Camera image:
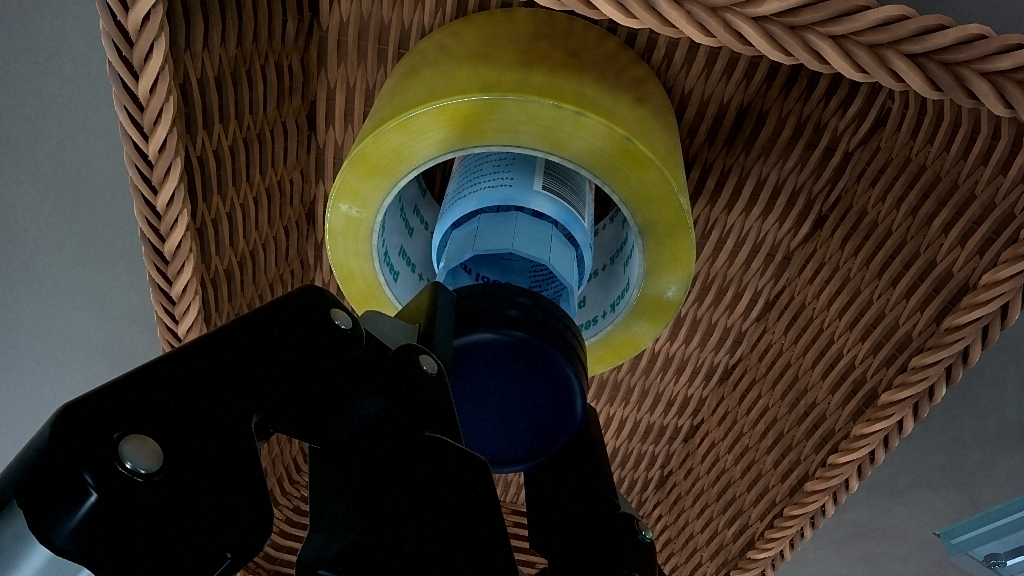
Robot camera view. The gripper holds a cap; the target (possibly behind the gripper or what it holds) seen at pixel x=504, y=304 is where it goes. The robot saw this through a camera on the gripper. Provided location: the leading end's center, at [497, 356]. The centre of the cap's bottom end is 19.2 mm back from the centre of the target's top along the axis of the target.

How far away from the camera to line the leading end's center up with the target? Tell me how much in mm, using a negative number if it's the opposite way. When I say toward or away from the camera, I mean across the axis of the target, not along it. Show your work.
Leading end at [497, 356], target at [504, 304]
Gap along the axis ≈ 19.2 mm
Pushed straight on, it lands at [505, 305]
Its miss has a component of 0.3 px away from the camera
Scale that way ≈ 2.69 px/mm
Offset = 0.3 / 2.69 = 0.1 mm
Final answer: -0.1
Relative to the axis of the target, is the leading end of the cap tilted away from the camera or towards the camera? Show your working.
If it were straight, the cap would be seen about 47° from end-on
It's seen about 38° from end-on
Its back end leans 47 - 38 = 9° towards the camera, so its leading end points away from the camera
Final answer: Away
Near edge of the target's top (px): [512, 248]
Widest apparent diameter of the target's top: 144 px
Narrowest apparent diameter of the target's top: 105 px
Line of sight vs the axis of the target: 43°
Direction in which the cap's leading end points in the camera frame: [0.08, -0.54, 0.84]
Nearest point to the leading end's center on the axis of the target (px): [496, 356]
